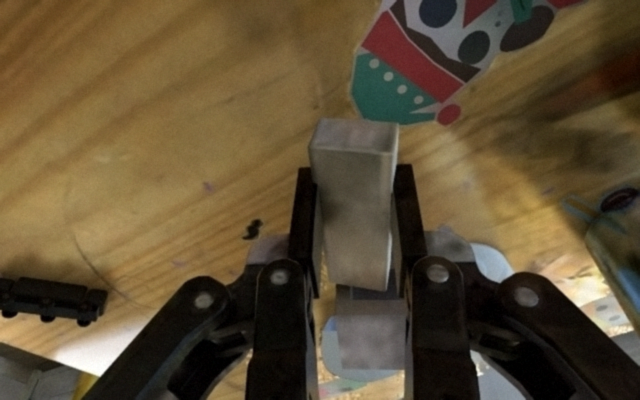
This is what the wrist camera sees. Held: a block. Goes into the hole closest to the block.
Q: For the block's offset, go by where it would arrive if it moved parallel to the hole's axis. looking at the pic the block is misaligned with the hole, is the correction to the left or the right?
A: to the right
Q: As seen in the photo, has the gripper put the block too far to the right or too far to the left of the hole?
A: It has put it too far to the left.
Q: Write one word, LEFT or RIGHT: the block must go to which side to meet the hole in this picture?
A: RIGHT
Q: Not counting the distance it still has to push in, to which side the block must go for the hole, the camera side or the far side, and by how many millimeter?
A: To the camera side, 3.0 mm.
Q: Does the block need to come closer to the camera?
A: Yes.
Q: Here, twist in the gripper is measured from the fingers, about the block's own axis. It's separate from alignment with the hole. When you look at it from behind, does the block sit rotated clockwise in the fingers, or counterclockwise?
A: clockwise
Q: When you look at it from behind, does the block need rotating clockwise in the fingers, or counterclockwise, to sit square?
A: counterclockwise
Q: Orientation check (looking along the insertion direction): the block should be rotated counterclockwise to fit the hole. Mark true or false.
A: True
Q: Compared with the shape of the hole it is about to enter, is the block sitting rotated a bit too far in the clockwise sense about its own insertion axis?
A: Yes
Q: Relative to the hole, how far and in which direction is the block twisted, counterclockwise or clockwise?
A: It's twisted 11° clockwise.
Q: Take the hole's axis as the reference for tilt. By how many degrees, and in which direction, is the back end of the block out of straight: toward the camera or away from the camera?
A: 4°, toward the camera
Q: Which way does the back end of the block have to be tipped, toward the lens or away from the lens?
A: Away from the lens
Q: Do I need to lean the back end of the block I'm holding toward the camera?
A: No.
